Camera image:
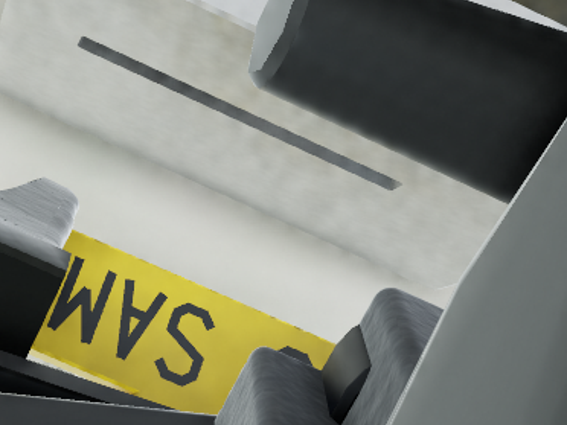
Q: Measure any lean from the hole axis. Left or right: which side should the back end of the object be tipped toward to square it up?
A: Left

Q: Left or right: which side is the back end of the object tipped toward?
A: Right

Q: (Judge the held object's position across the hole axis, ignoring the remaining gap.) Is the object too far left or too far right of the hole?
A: right

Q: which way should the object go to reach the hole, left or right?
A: left

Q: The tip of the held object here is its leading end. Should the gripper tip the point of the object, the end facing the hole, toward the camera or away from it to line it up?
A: Toward the camera

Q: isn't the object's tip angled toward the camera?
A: no
